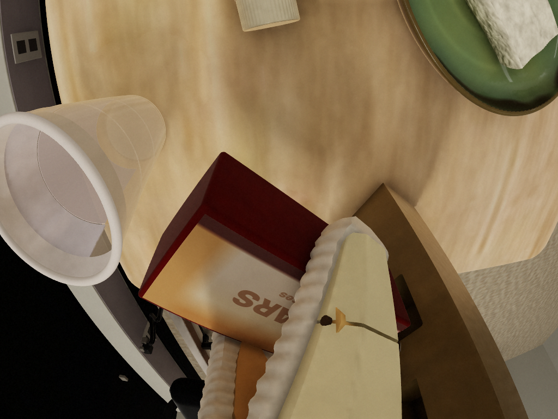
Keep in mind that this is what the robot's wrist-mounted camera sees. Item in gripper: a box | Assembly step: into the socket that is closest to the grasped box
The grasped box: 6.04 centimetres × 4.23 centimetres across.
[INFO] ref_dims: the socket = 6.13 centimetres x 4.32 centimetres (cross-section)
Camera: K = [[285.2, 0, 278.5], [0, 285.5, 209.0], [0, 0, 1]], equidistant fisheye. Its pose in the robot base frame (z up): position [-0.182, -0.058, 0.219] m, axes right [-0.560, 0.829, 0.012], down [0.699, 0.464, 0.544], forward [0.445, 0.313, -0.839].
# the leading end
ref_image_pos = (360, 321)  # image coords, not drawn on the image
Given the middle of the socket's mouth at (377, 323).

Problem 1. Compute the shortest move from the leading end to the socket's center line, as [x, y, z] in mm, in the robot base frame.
[3.9, 0.0, -8.0]

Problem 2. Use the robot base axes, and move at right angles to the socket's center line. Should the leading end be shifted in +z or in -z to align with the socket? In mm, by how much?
8.0 mm -z

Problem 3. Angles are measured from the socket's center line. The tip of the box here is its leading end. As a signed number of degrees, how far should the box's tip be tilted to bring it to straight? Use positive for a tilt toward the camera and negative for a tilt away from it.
+5°

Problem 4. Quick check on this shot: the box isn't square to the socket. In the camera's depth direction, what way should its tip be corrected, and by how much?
Toward the camera, 5°

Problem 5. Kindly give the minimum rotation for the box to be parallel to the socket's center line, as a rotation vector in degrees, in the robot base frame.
[2, 0, 6]

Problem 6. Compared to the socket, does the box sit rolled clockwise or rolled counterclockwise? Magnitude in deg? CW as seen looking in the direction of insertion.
1° clockwise

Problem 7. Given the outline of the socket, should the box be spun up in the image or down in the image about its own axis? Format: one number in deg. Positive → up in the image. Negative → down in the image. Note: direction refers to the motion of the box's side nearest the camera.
1

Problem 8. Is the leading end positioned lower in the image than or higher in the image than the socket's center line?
Lower

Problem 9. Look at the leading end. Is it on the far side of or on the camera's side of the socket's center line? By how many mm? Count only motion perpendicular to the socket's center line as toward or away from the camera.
8.5 mm to the camera's side

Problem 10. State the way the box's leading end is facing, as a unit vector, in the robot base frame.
[0.10, 0.99, -0.03]

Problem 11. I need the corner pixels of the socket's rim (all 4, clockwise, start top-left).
(342, 320), (401, 272), (423, 324), (351, 370)

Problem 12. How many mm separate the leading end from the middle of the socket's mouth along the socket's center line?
23.7 mm

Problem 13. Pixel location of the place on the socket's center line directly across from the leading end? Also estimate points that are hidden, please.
(353, 314)

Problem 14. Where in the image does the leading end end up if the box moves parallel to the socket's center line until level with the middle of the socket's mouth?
(384, 329)
